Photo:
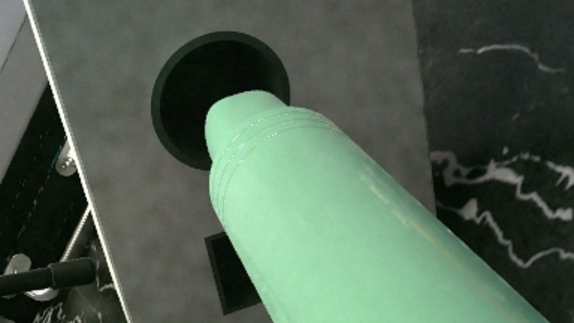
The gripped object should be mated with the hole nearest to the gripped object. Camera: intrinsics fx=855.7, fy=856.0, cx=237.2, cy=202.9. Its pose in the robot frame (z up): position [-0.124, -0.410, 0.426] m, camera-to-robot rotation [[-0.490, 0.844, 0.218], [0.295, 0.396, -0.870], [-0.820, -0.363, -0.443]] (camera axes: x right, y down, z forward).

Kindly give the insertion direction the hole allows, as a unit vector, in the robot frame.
[0.00, -1.00, 0.00]

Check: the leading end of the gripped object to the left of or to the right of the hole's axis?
left

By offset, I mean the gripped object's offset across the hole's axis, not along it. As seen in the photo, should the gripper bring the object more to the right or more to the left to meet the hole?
It should bring it more to the right.

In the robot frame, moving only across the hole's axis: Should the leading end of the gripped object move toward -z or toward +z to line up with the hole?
-z

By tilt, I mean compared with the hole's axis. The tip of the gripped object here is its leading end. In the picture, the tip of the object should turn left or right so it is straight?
left

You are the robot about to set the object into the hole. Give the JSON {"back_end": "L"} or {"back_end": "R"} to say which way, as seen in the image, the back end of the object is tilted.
{"back_end": "L"}

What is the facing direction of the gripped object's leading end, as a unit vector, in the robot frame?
[-0.04, -1.00, -0.02]

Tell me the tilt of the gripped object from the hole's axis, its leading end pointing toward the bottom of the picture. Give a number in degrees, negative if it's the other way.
-1

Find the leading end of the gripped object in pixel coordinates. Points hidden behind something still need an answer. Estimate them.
(237, 120)

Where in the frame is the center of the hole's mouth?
(222, 103)

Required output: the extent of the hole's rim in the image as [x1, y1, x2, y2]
[159, 40, 281, 162]

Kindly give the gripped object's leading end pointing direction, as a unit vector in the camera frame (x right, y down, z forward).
[-0.26, -0.42, 0.87]

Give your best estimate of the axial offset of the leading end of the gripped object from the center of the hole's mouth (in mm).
17.6

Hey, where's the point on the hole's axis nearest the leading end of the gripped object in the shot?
(241, 124)

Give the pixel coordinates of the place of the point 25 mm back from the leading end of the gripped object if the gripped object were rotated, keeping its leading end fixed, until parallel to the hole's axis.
(269, 154)

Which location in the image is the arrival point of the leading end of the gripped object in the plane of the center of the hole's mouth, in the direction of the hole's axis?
(218, 99)
